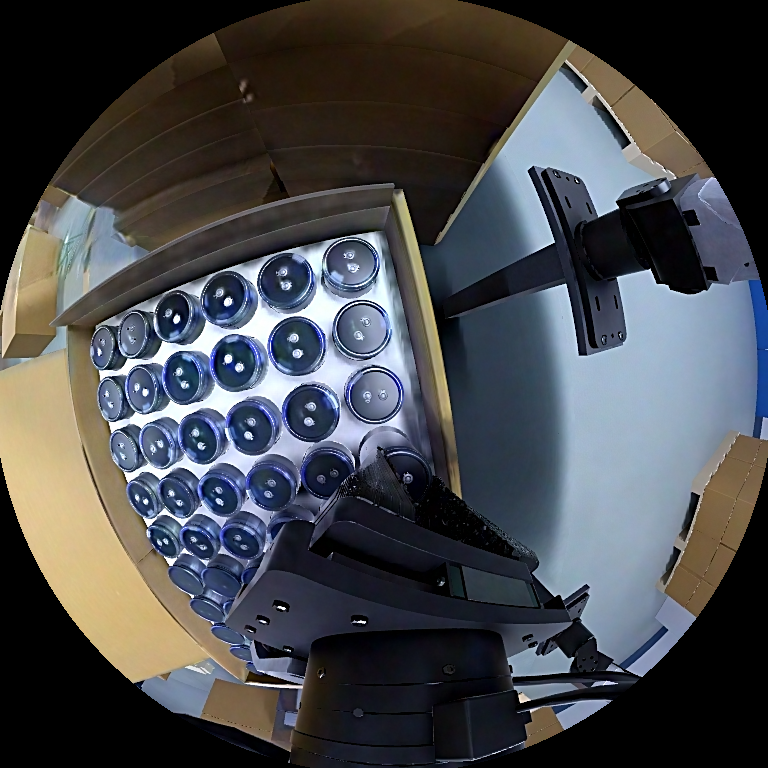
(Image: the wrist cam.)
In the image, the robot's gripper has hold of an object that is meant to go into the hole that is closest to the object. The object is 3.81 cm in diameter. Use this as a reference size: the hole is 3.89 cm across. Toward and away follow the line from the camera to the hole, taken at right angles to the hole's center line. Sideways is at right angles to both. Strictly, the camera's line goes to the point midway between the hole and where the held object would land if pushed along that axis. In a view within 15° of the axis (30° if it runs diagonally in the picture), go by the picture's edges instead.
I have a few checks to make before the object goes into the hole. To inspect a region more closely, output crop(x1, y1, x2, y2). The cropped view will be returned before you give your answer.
crop(330, 390, 440, 500)
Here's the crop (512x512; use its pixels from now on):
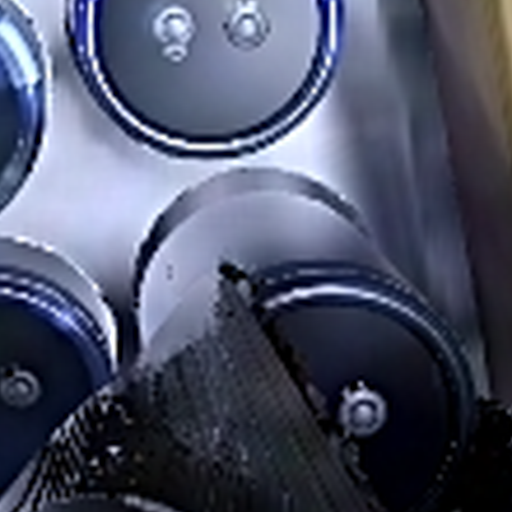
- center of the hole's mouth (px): (256, 286)
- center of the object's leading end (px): (262, 309)
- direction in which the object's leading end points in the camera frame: [-0.14, -0.03, 0.99]
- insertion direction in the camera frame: [-0.16, -0.09, 0.98]
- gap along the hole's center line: 9.1 mm
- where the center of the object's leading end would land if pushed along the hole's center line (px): (252, 290)
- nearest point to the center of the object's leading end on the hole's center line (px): (266, 306)
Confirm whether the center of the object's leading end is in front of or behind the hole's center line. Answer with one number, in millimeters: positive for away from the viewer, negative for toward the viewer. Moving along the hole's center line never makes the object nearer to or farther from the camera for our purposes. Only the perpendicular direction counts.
0.3
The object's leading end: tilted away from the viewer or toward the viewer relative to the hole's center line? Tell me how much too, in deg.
4° away
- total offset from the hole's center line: 0.9 mm
